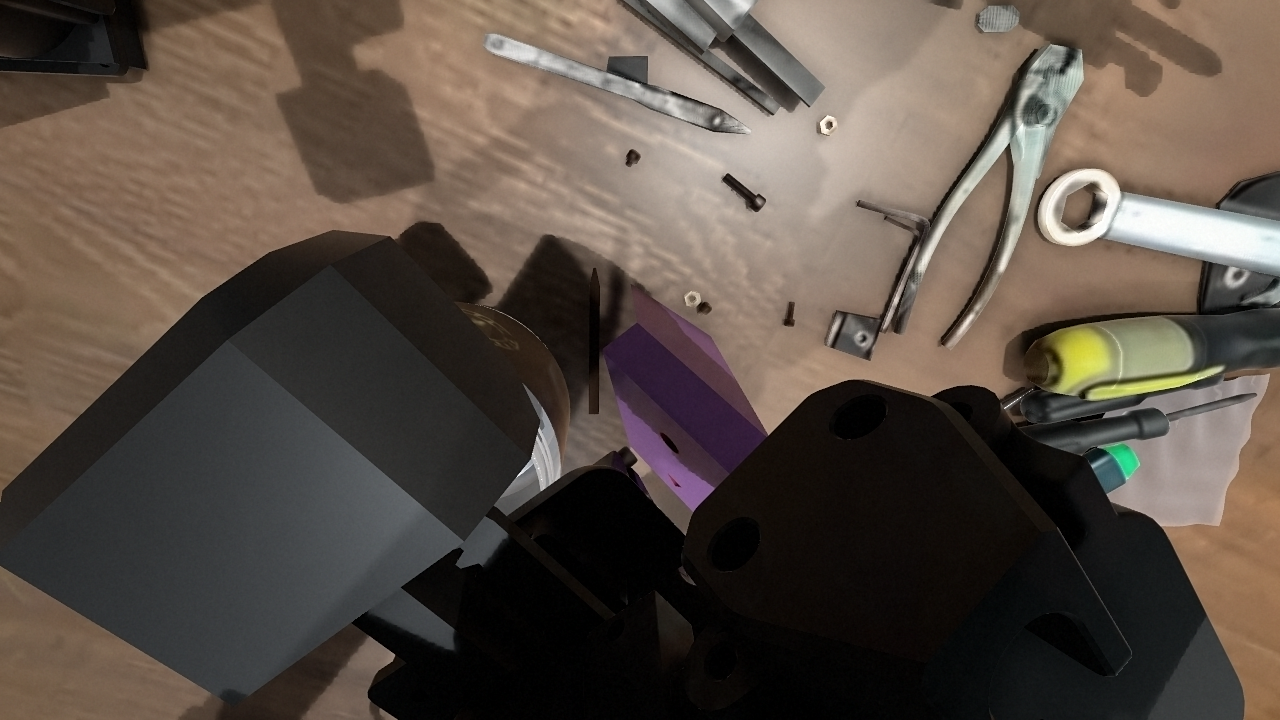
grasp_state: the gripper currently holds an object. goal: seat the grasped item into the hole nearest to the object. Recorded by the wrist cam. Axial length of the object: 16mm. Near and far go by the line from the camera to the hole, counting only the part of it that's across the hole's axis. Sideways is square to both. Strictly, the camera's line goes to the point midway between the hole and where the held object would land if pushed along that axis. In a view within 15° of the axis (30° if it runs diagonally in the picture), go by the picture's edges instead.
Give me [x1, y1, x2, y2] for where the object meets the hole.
[610, 370, 710, 470]
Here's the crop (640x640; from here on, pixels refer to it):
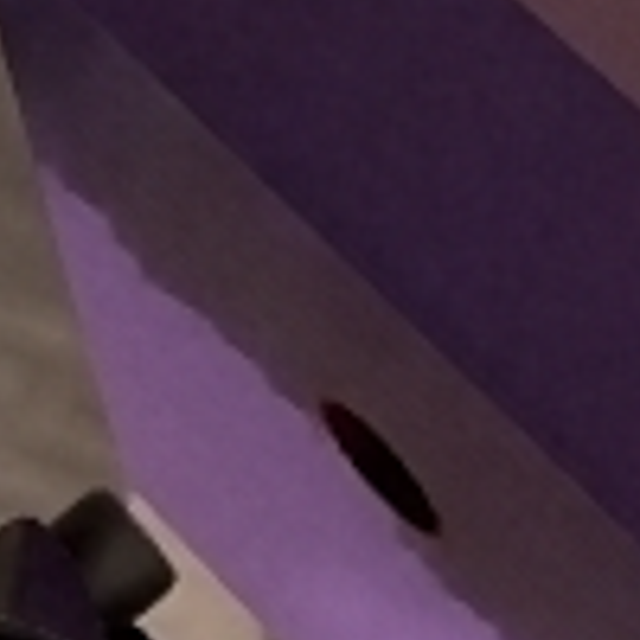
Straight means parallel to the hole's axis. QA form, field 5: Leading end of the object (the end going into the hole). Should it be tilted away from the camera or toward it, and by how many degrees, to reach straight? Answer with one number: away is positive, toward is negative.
12.4°
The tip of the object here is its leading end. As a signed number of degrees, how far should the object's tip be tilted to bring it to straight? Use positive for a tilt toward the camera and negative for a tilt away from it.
-12.4°
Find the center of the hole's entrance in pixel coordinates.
(380, 467)
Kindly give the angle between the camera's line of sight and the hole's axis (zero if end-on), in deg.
76.7°
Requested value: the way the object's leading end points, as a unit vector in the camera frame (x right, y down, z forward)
[0.77, -0.64, 0.07]
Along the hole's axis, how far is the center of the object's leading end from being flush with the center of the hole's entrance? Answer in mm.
12.3 mm
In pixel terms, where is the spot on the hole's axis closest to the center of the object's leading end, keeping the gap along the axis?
(205, 619)
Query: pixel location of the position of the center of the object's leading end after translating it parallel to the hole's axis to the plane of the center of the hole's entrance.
(319, 378)
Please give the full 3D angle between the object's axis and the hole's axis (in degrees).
12.4°
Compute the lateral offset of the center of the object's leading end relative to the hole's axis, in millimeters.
6.2 mm
